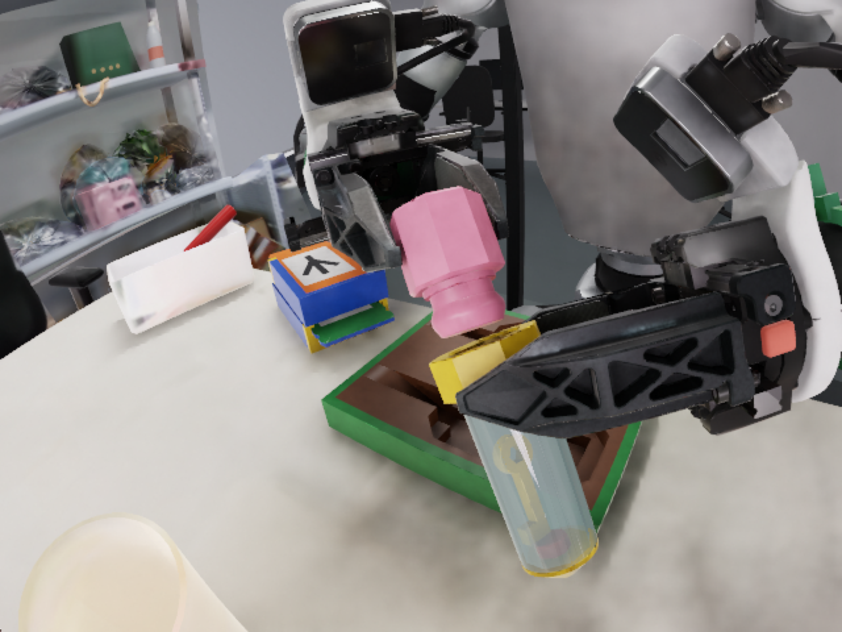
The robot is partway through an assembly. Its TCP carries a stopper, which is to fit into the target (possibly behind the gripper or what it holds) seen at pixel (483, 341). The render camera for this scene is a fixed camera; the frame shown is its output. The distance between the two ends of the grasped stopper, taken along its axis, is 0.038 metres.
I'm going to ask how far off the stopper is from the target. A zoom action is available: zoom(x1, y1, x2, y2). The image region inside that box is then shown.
zoom(340, 200, 570, 430)
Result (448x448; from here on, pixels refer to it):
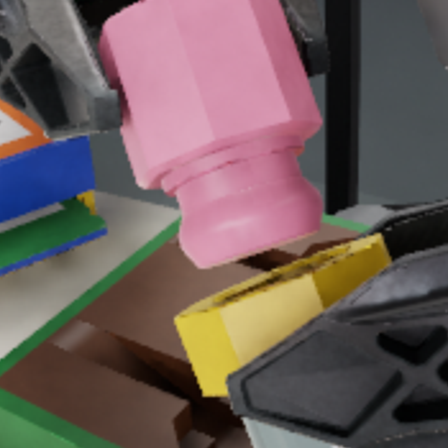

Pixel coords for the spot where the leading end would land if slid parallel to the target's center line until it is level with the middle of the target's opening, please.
(273, 285)

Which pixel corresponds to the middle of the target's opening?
(280, 274)

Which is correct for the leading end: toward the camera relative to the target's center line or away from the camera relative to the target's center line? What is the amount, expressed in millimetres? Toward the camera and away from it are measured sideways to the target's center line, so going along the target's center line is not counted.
Can't tell exactly from this view: probably between 20 mm toward and 4 mm away. I'd look again from closer, or from another side.

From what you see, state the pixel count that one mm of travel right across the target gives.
6.1

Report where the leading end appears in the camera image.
(260, 250)

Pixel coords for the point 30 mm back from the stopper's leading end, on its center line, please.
(198, 61)

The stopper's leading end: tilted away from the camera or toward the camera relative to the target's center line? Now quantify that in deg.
Toward, 4°

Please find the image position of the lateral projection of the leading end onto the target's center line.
(268, 243)

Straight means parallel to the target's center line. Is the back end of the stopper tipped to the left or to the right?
right
